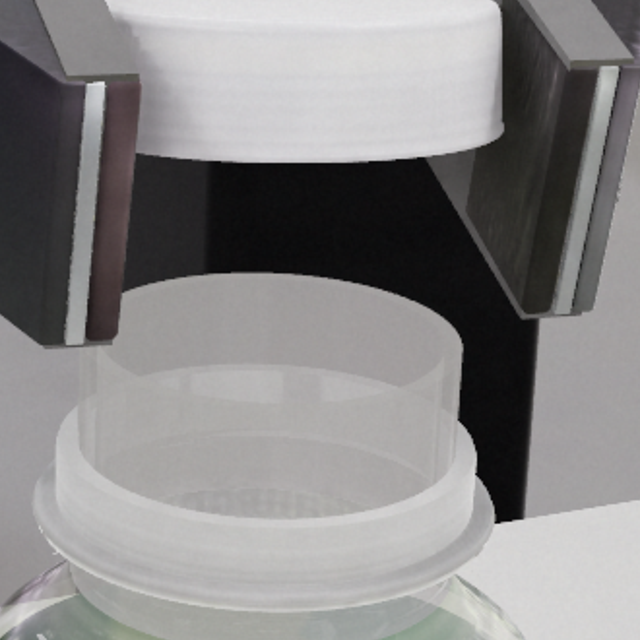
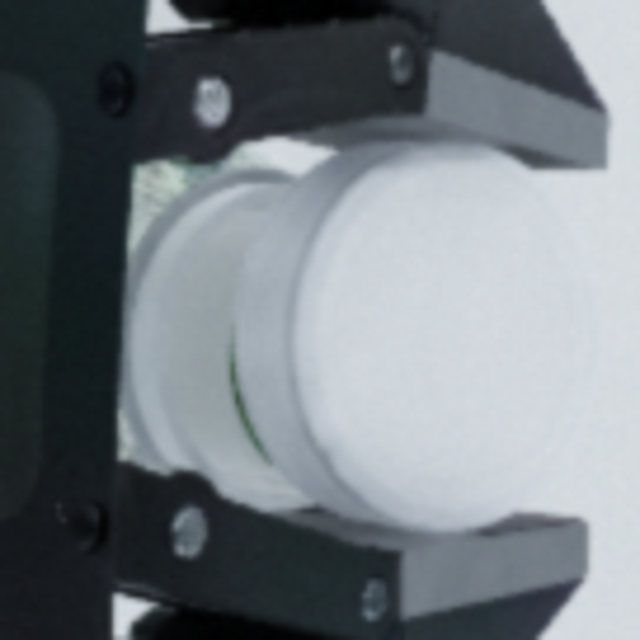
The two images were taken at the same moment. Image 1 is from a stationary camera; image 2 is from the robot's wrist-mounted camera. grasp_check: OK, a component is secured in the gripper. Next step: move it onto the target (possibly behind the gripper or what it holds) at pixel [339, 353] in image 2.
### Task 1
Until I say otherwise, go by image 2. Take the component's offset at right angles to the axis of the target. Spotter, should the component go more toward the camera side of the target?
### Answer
No

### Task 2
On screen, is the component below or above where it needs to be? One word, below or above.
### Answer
above

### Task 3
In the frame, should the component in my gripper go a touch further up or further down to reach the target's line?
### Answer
down

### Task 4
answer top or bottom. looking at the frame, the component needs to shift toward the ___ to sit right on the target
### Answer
bottom

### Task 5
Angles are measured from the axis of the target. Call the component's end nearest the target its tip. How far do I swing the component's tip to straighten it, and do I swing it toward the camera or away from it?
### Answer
8°, toward the camera

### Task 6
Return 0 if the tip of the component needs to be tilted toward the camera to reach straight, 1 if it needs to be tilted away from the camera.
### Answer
0

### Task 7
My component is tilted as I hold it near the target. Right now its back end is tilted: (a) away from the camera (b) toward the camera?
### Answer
b
